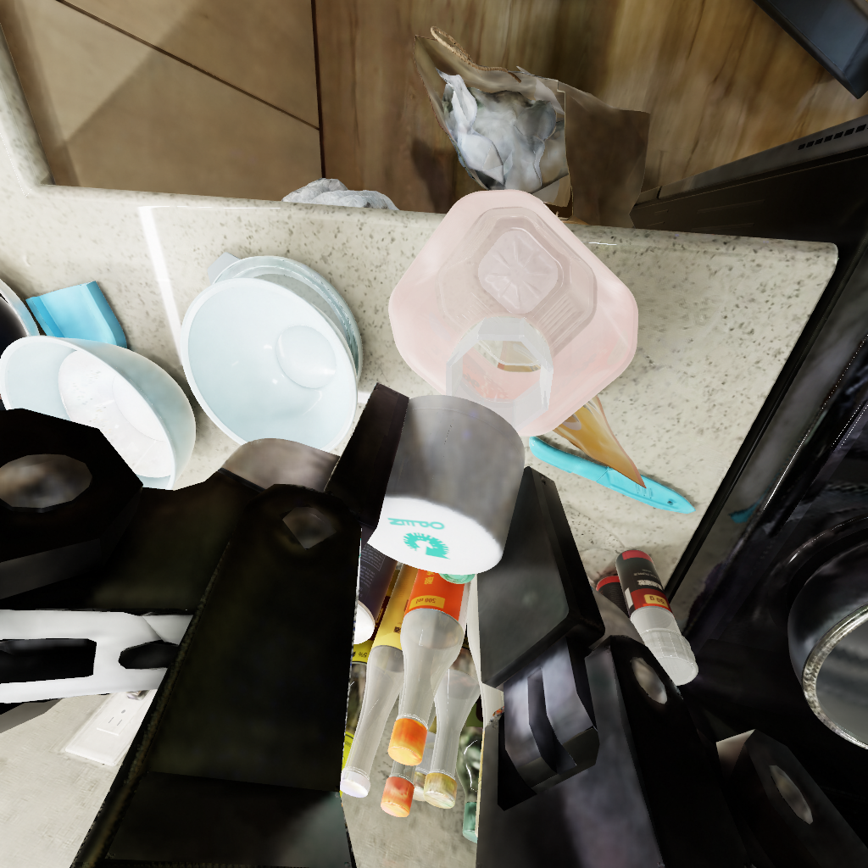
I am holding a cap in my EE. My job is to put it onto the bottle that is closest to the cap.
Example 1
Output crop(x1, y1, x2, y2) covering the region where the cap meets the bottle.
crop(310, 260, 690, 640)
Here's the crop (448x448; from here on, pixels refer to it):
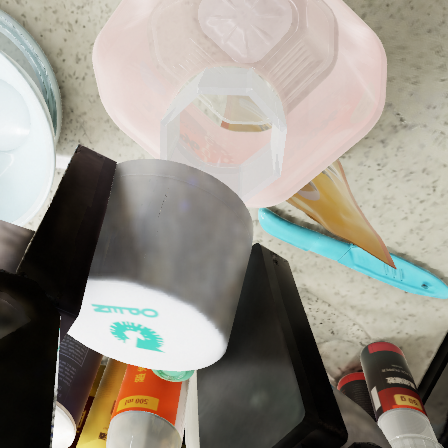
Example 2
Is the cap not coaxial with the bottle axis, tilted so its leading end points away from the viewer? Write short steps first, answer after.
If it were straight, the cap would be seen about 31° from end-on
It's seen about 52° from end-on
Its tail end leans 52 - 31 = 21° away from the viewer, so its leading end points toward the viewer
So: no
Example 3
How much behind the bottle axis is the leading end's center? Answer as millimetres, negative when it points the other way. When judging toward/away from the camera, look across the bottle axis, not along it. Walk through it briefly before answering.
Leading end at [166, 221], bottle at [220, 149]
Gap along the axis ≈ 15.2 mm
Pushed straight on, it lands at [177, 187]
Its miss has a component of 48.0 px away from the viewer
Scale that way ≈ 4.28 px/mm
Offset = 48.0 / 4.28 = 11.2 mm
So: 11.2
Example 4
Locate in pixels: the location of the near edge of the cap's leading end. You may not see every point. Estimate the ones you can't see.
[179, 160]
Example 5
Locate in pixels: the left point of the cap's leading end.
[85, 200]
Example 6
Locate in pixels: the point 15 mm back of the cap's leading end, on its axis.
[147, 287]
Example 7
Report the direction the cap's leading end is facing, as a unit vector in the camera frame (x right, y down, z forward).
[0.25, -0.73, 0.64]
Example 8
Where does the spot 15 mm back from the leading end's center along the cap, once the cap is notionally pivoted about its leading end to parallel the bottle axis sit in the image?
[151, 266]
